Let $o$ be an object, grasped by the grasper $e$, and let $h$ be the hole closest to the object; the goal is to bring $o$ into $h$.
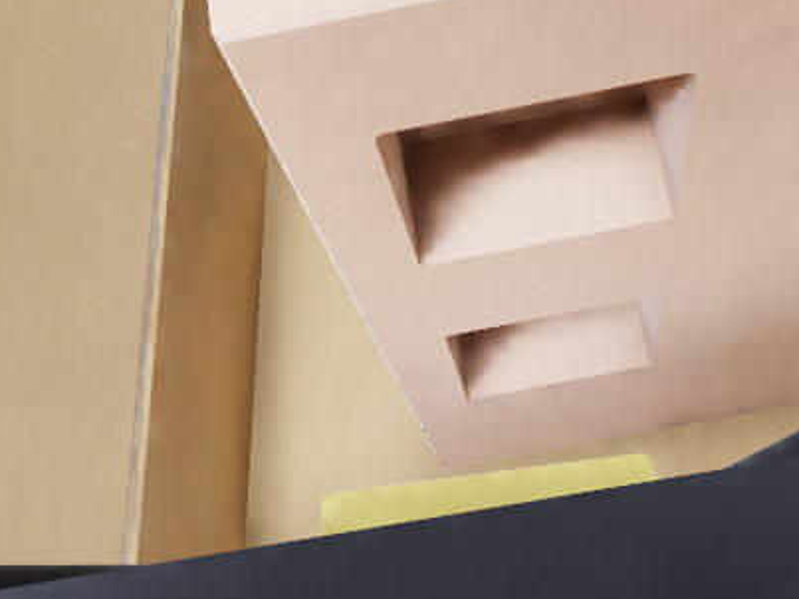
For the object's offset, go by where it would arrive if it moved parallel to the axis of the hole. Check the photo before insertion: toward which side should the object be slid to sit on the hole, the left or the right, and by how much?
The right, 13 mm
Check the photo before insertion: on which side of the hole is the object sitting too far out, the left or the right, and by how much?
The left, 13 mm
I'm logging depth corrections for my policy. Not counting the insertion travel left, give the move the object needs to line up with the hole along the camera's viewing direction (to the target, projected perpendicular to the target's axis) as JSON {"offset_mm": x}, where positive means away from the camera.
{"offset_mm": 6}
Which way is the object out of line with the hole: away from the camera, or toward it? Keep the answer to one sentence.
It is out of line toward the camera.
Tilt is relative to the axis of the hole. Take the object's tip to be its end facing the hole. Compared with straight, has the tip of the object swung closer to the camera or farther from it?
farther
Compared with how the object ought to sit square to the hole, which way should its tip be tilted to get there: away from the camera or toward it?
Toward it
